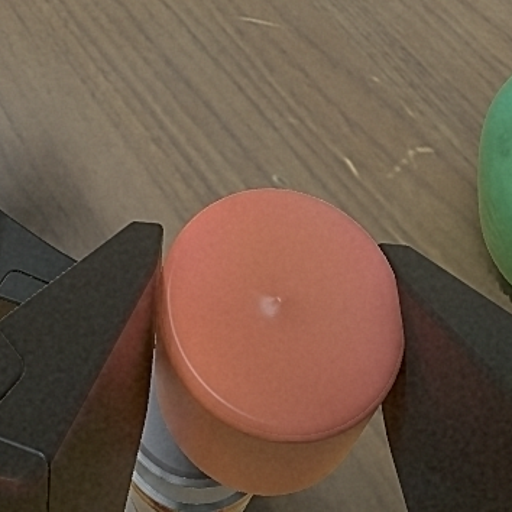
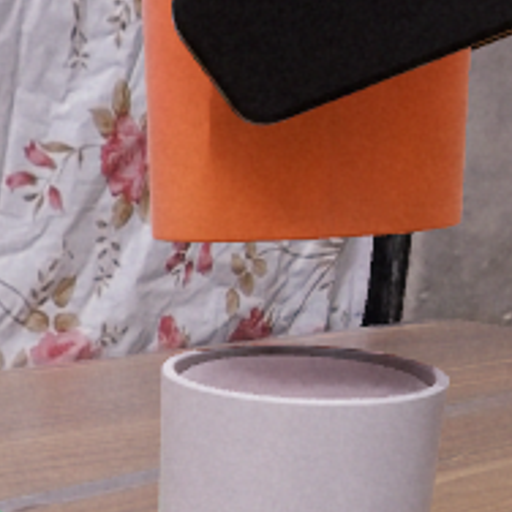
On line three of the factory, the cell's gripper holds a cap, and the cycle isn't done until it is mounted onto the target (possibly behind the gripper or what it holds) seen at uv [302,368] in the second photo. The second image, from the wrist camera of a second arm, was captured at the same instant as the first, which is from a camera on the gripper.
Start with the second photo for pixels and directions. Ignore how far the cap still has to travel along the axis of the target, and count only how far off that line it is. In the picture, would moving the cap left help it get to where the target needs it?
No
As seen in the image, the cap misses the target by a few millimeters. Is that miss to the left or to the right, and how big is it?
To the left, 1.0 mm
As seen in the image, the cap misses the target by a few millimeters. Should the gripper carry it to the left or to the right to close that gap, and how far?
To the right, 1.0 mm
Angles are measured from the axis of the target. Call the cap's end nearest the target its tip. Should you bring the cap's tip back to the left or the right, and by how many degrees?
The left, 4°
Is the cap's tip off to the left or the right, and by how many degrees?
The right, 4°
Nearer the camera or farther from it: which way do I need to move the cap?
Nearer the camera.
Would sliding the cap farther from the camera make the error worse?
Yes
